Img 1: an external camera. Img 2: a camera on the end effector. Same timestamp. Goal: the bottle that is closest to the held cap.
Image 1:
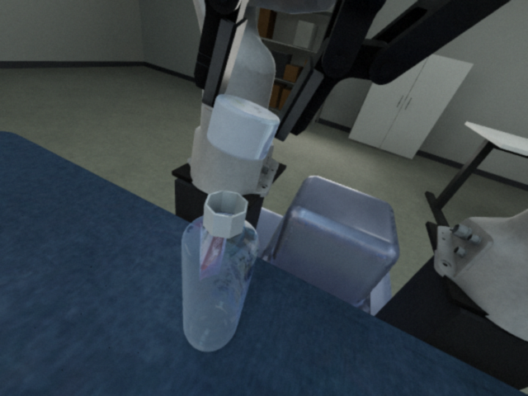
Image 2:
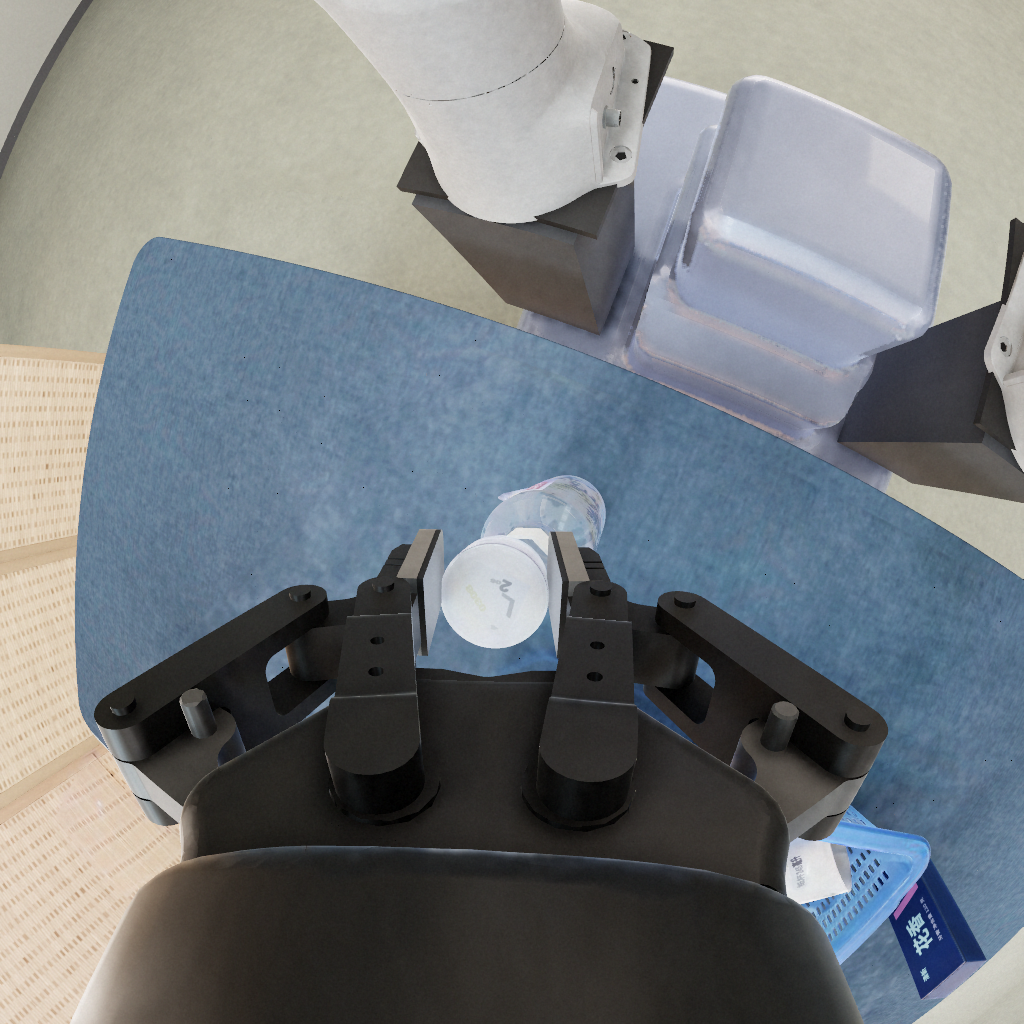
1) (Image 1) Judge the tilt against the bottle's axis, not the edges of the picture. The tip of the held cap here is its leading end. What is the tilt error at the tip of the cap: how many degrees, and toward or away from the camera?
3° toward the camera

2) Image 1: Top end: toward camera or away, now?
away

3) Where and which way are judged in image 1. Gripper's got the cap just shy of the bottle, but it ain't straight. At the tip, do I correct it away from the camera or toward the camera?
Away

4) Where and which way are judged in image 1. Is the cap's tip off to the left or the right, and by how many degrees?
The left, 9°

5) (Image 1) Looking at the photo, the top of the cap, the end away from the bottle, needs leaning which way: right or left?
left

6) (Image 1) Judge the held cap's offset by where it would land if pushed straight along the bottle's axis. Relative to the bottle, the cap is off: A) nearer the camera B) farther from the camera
B

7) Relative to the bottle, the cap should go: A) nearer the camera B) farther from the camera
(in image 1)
A

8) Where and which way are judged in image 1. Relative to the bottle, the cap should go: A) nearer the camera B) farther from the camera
A

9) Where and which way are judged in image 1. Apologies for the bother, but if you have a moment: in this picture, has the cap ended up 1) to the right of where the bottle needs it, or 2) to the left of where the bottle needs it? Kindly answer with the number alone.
1
